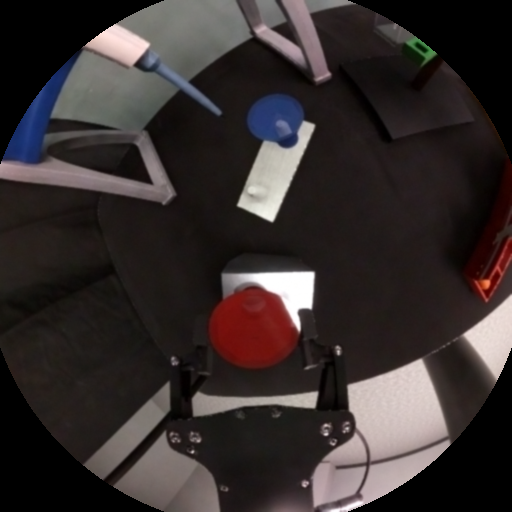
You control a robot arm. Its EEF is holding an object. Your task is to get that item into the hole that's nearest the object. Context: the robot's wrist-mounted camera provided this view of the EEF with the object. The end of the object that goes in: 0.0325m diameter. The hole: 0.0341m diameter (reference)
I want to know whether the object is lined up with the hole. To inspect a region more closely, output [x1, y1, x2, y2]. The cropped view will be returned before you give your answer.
[180, 260, 310, 390]
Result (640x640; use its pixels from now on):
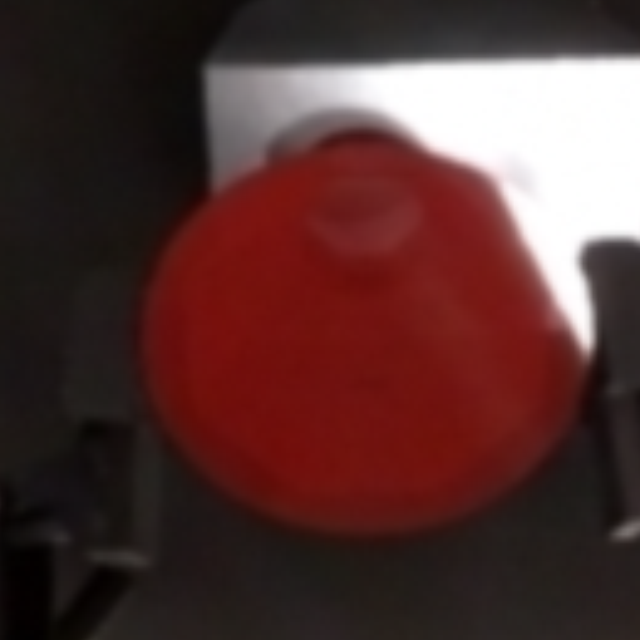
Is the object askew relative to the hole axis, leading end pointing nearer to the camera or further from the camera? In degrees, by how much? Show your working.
If it were straight, the object would be seen about 23° from end-on
It's seen about 18° from end-on
Its tail end leans 23 - 18 = 5° nearer to the camera, so its leading end points further from the camera
So: Further, 5°
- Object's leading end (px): (363, 200)
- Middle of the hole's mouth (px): (346, 198)
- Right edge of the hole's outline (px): (443, 195)
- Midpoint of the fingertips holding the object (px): (365, 317)
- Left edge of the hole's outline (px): (250, 199)
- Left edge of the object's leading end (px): (286, 201)
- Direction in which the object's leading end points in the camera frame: [-0.02, -0.07, 1.00]
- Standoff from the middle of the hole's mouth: 1.3 mm
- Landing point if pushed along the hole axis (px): (363, 197)
